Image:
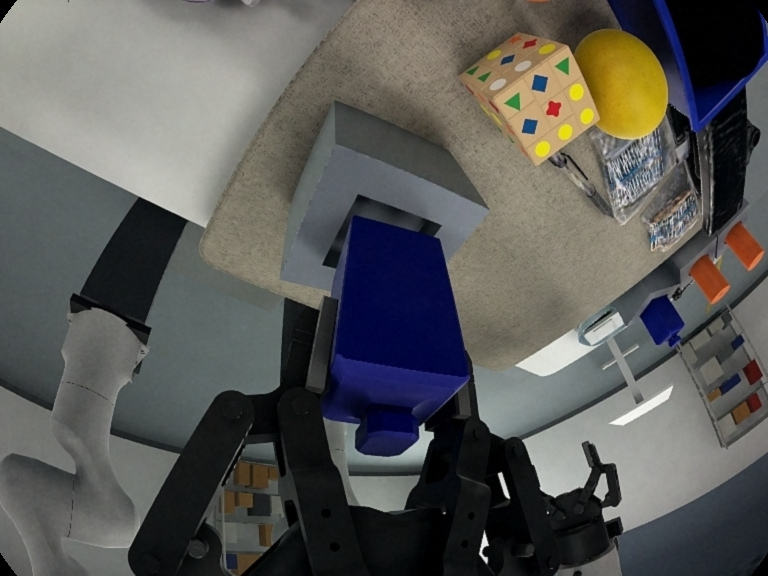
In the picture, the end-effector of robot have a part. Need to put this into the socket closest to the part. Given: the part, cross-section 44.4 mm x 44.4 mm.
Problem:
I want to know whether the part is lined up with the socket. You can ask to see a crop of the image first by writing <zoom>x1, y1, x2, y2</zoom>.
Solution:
<zoom>190, 130, 630, 570</zoom>
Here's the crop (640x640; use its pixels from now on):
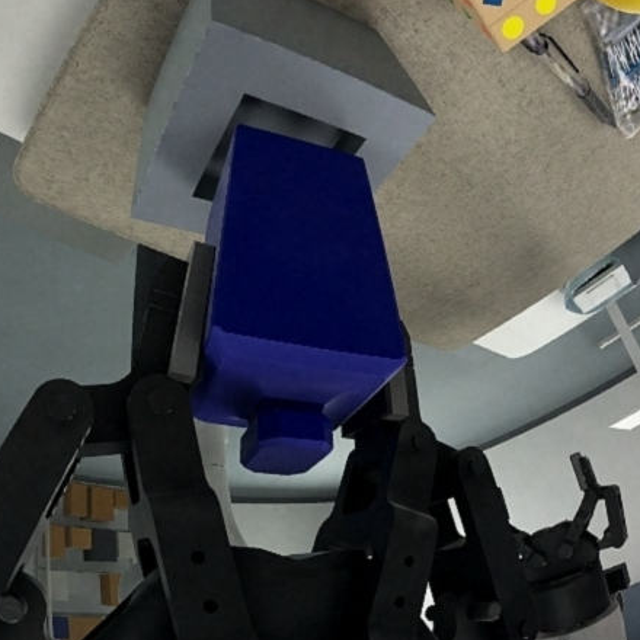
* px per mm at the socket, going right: 2.7
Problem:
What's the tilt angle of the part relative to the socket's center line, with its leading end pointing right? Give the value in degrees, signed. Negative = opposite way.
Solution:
6.6
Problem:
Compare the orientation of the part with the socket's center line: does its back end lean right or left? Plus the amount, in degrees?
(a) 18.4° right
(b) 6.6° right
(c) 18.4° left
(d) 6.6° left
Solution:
d
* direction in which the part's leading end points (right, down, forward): [-0.01, -0.69, 0.73]
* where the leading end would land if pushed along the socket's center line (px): (277, 168)
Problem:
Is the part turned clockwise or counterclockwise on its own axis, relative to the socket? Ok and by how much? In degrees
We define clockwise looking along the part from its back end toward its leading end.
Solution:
9.1° counterclockwise
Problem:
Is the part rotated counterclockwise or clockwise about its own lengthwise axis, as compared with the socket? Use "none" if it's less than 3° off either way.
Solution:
counterclockwise
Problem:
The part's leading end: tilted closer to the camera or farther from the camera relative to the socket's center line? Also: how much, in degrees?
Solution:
6.3° farther
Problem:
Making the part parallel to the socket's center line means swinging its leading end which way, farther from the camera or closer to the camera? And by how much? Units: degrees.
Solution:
6.3° closer
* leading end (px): (282, 189)
